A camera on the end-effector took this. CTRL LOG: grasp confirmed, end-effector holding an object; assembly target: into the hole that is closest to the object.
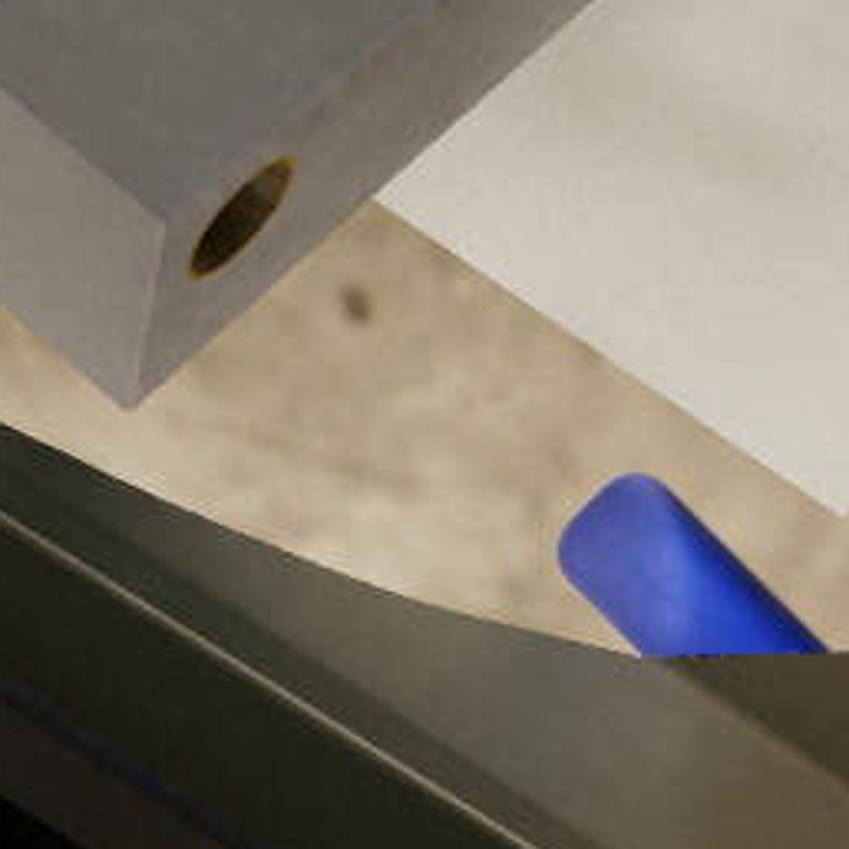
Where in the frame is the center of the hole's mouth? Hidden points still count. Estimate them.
x=241, y=219

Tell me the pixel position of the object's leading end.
x=586, y=503

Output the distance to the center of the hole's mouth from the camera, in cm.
16.8 cm

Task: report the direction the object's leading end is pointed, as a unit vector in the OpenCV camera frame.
[-0.73, -0.67, 0.16]

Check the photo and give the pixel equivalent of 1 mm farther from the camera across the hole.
3.7

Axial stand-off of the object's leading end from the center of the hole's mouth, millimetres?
34.5 mm

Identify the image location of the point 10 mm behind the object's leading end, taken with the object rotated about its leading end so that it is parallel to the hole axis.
x=692, y=591

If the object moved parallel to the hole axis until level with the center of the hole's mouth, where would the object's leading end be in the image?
x=234, y=212

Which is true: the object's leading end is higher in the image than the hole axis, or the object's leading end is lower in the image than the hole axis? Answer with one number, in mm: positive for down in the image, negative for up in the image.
0.0

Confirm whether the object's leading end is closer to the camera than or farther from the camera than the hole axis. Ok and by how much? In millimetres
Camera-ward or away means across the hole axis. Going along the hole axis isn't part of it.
closer, 2.7 mm

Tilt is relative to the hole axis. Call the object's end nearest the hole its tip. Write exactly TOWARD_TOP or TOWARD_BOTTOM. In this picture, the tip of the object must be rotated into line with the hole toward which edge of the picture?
TOWARD_BOTTOM

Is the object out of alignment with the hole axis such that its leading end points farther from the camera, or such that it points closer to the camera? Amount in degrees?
0 deg
